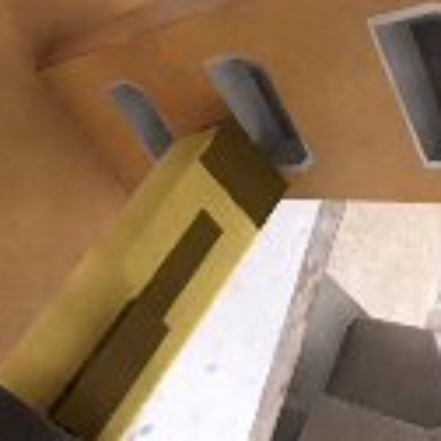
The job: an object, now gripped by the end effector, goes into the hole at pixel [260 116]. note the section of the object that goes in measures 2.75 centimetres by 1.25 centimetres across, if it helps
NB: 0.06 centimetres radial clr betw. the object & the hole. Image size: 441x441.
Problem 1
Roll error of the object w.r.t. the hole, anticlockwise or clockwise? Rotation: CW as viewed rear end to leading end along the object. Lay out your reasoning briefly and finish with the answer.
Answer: Across its leading end, its midline runs from (215, 121) to (271, 189)
Matched to the hole, that would run from (222, 120) to (265, 189)
So it's rolled about 11° anticlockwise
Answer: Anticlockwise
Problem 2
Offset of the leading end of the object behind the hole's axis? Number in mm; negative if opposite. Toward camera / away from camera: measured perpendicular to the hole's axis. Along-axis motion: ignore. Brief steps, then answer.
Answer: Leading end at (244, 156), hole at (260, 116)
Gap along the axis ≈ 1.2 mm
Pushed straight in, it lands at (247, 153)
Its miss has a component of 37.6 px away from the viewer
Scale that way ≈ 2.71 px/mm
Offset = 37.6 / 2.71 = 13.9 mm
Answer: 13.9
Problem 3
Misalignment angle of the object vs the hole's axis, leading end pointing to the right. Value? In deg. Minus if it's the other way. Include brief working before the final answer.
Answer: Leading end at (244, 156)
50 mm back along its center line: (121, 325)
If it were straight, that would be at (118, 323)
The difference has a component of 4.5 px to the right
At about 5.03 px/mm, that's 4.5 / 5.03 = 0.9 mm
Its rear end leans asin(0.9 / 50) = 1° that way, so its leading end points to the left
Answer: -1
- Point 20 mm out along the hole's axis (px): (211, 179)
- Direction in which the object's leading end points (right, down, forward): [0.54, -0.72, 0.43]
